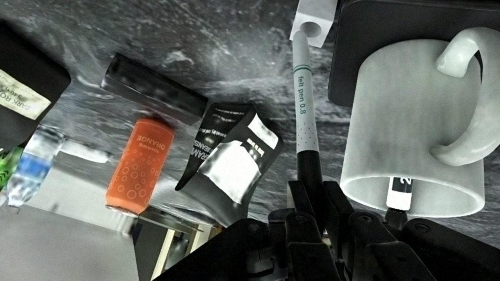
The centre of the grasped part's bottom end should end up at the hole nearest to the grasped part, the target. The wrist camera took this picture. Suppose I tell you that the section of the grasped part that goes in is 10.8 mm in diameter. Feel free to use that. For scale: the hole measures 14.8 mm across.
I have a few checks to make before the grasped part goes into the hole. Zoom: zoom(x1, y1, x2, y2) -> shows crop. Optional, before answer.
zoom(250, 0, 350, 100)
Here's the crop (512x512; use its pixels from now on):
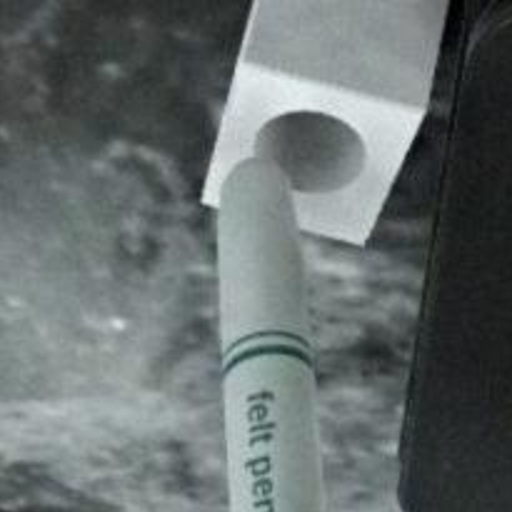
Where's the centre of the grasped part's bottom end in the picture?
(253, 170)
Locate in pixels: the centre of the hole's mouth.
(309, 153)
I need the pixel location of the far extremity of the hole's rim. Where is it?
(299, 191)
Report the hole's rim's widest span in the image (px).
114
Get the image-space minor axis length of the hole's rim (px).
82
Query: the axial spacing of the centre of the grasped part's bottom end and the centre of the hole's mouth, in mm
5.3
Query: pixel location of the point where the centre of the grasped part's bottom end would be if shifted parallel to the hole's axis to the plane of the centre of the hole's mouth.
(261, 139)
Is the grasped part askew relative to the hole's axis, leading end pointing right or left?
Left
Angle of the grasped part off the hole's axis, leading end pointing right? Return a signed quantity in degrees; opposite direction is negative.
-14.0
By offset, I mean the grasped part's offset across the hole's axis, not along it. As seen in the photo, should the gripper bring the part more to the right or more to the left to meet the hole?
It should bring it more to the right.
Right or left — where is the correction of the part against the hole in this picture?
Right
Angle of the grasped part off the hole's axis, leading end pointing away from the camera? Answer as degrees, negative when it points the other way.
2.5
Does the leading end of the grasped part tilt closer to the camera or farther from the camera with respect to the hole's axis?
Farther
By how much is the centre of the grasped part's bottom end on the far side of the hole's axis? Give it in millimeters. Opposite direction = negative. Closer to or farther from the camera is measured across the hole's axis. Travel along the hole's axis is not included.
-0.6
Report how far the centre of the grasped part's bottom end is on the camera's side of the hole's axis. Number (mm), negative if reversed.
0.6
